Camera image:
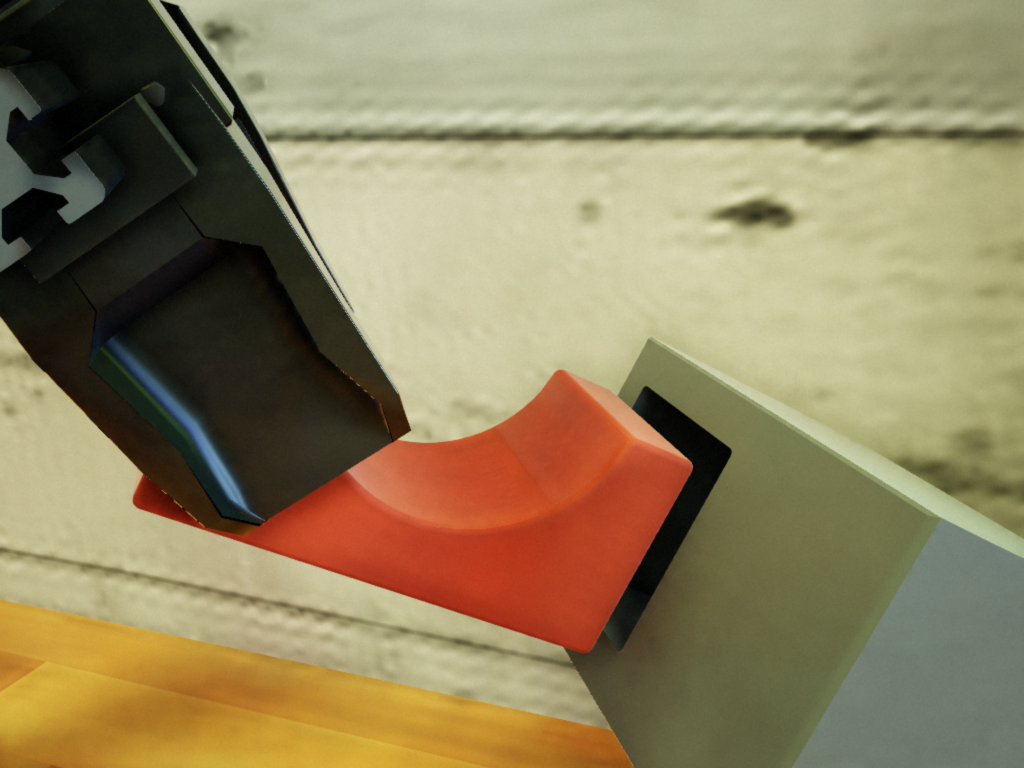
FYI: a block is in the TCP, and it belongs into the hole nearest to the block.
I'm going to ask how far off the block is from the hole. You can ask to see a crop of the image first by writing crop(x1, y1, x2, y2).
crop(250, 248, 770, 768)
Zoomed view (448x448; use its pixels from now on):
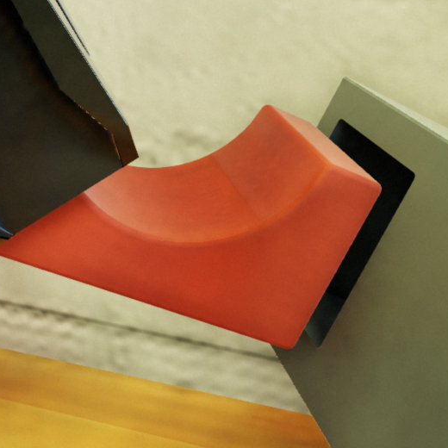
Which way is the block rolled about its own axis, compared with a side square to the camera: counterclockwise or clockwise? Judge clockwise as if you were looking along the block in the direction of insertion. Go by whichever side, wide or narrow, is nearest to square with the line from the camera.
Clockwise
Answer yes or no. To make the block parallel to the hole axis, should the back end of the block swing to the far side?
Yes
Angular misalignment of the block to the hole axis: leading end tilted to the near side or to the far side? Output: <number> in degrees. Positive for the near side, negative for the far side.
-2
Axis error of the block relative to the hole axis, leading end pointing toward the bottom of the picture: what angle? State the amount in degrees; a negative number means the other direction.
-1
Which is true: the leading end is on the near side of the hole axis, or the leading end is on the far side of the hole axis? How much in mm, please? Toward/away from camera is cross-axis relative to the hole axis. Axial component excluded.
Far side, 1 mm
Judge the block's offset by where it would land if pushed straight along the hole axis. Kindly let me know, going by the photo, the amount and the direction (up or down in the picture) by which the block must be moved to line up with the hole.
Up, 2 mm
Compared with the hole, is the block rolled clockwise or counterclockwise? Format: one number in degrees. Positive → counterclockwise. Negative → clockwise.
-1
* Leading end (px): (304, 229)
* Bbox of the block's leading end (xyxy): [237, 123, 386, 353]
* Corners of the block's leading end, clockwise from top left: (313, 123), (386, 187), (292, 353), (237, 263)
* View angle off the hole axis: 61°
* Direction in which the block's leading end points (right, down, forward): [0.85, 0.37, 0.37]
